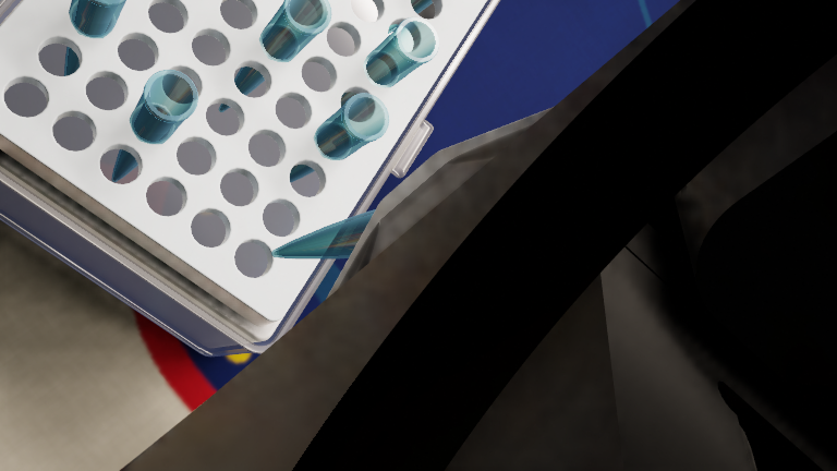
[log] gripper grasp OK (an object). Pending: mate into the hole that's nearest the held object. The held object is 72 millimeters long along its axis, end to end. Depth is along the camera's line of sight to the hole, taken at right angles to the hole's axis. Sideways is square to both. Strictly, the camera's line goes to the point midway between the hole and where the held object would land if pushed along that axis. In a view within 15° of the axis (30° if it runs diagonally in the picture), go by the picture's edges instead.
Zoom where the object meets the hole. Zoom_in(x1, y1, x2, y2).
zoom_in(160, 190, 350, 380)
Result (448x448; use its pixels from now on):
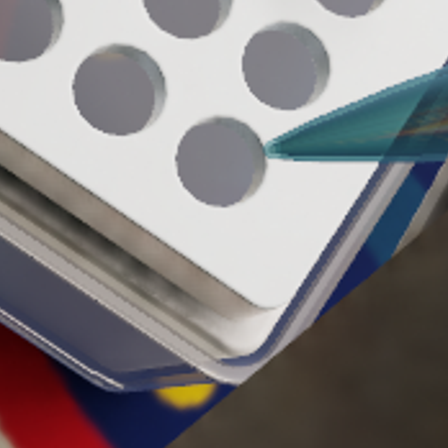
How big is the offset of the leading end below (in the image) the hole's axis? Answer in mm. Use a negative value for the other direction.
1.0
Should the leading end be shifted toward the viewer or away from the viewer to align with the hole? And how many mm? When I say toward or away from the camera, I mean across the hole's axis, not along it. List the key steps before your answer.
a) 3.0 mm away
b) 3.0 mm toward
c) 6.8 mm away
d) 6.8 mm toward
Leading end at [272, 149], hole at [221, 161]
Gap along the axis ≈ 22.5 mm
Pushed straight in, it lands at [196, 187]
Its miss has a component of 34.2 px toward the viewer
Scale that way ≈ 11.32 px/mm
Offset = 34.2 / 11.32 = 3.0 mm
Final answer: a
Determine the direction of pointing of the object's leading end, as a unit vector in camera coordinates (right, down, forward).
[-0.48, 0.09, 0.87]
